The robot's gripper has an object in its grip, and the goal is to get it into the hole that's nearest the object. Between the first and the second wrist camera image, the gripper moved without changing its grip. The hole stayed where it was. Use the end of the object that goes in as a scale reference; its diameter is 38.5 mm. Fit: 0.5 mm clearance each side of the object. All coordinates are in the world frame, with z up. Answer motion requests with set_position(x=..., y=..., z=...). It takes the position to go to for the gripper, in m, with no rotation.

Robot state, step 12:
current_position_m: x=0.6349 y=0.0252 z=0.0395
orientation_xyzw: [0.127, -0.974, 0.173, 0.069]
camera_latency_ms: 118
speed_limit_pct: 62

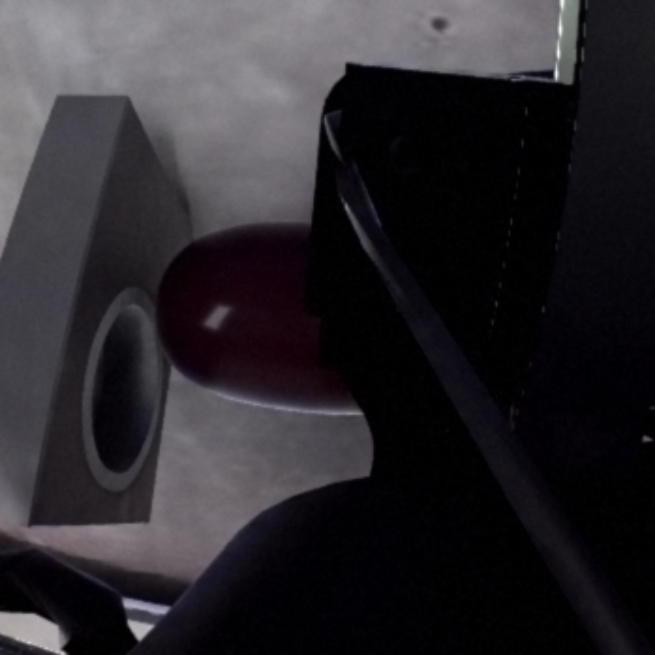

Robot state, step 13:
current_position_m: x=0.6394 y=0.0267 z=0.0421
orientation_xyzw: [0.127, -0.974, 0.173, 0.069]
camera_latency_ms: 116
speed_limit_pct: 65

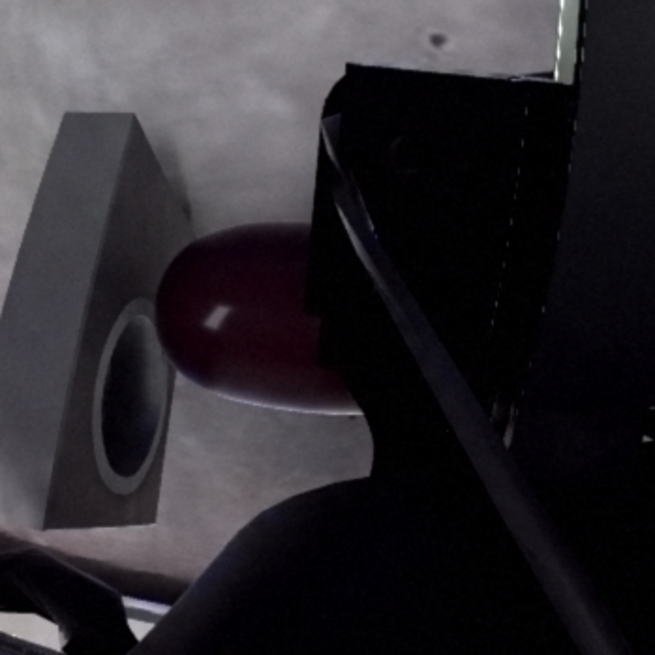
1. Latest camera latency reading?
116 ms

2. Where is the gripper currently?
x=0.6394 y=0.0267 z=0.0421

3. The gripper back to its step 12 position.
set_position(x=0.6349, y=0.0252, z=0.0395)
